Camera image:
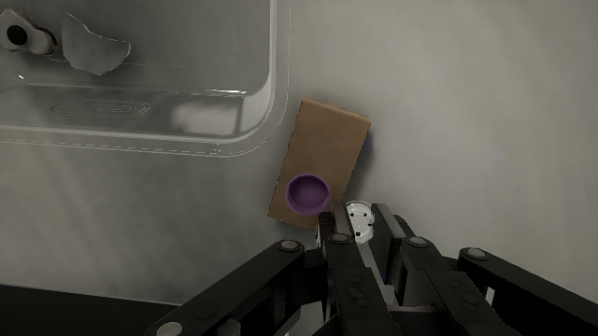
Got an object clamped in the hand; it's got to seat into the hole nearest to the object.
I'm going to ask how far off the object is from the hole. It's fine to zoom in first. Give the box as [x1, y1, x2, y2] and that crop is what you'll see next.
[200, 106, 430, 336]
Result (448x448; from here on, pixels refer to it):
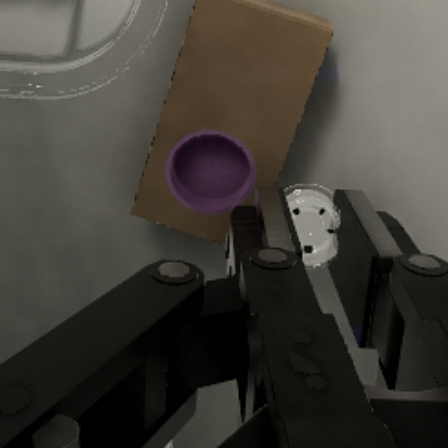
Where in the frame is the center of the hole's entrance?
(210, 173)
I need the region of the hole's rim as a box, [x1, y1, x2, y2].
[170, 134, 251, 210]
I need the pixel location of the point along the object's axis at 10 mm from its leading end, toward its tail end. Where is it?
(309, 231)
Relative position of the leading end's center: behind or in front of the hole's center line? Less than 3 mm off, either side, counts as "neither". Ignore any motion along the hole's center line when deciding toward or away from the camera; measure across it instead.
behind
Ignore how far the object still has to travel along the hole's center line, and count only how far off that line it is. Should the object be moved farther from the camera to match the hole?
No
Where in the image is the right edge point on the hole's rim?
(251, 173)
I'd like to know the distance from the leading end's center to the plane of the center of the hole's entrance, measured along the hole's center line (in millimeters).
1.8 mm
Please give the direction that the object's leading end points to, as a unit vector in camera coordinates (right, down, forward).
[0.09, -0.19, 0.98]
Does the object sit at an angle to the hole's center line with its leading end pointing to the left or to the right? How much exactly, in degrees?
0°
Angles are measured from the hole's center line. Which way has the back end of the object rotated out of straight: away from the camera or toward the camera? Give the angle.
Toward the camera, 7°
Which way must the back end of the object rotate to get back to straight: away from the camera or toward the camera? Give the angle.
Away from the camera, 7°
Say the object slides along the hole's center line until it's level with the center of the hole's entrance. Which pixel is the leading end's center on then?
(305, 214)
